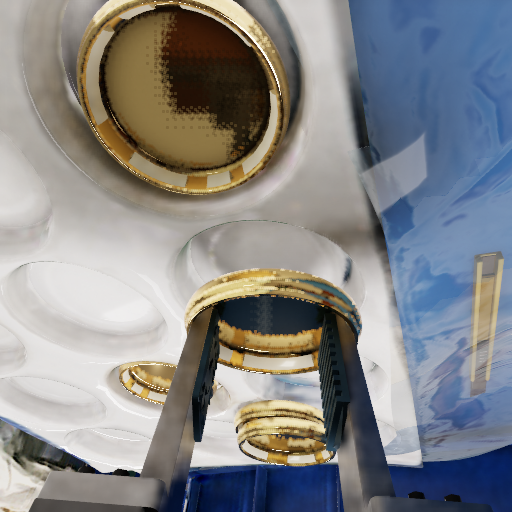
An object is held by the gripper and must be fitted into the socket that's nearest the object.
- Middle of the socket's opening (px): (265, 293)
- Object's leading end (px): (272, 315)
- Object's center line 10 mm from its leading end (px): (271, 339)
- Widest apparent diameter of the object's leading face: 168 px
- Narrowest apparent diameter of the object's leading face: 87 px
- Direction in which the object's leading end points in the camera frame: [0.06, -0.78, 0.62]
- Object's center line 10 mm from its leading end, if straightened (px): (270, 337)
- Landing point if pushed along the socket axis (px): (275, 280)

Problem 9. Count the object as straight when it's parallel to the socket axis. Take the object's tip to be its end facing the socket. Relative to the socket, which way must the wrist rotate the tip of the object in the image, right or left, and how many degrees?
Right, 2 degrees

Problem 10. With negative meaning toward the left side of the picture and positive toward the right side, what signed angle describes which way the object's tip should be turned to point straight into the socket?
+2°

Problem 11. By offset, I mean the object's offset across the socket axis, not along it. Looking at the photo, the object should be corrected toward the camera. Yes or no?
No

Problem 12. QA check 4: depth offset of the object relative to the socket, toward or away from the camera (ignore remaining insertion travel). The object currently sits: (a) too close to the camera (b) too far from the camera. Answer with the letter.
a

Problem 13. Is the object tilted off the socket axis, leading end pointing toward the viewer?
Yes

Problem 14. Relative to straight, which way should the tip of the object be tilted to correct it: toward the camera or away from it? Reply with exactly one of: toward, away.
away
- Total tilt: 5°
